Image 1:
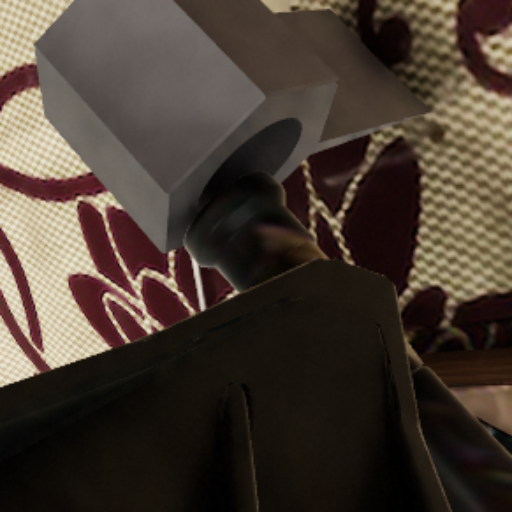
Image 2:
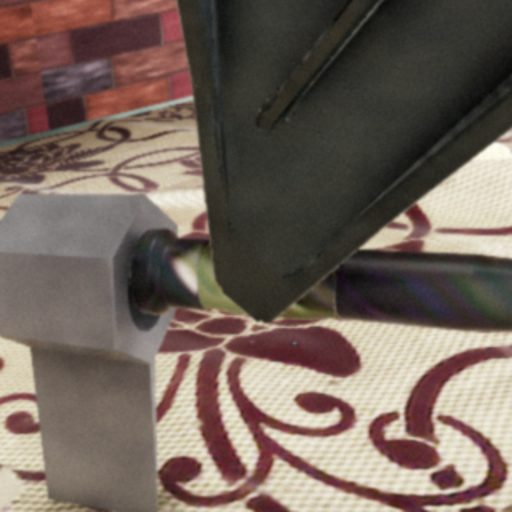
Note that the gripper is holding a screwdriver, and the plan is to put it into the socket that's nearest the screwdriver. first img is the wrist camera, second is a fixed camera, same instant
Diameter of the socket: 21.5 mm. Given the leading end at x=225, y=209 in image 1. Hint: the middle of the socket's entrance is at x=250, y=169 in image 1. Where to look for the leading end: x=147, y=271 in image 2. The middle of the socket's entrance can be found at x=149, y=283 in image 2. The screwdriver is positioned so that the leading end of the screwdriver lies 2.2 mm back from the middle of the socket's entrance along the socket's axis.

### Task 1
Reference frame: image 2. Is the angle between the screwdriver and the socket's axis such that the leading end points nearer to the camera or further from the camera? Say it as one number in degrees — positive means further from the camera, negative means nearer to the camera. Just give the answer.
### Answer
0
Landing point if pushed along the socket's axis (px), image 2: x=137, y=270
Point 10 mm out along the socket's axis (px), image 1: x=292, y=213
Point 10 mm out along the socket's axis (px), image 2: x=192, y=286

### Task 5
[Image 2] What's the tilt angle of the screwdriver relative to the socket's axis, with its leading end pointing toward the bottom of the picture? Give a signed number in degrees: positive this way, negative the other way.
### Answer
0
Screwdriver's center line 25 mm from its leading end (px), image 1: x=332, y=326
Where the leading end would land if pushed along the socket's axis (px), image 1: x=216, y=199

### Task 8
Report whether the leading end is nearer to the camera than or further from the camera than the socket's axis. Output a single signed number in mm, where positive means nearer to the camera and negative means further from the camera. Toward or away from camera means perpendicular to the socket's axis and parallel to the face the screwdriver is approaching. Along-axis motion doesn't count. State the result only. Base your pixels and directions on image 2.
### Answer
7

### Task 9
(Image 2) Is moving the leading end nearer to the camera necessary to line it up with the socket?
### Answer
No
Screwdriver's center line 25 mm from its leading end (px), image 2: x=268, y=279
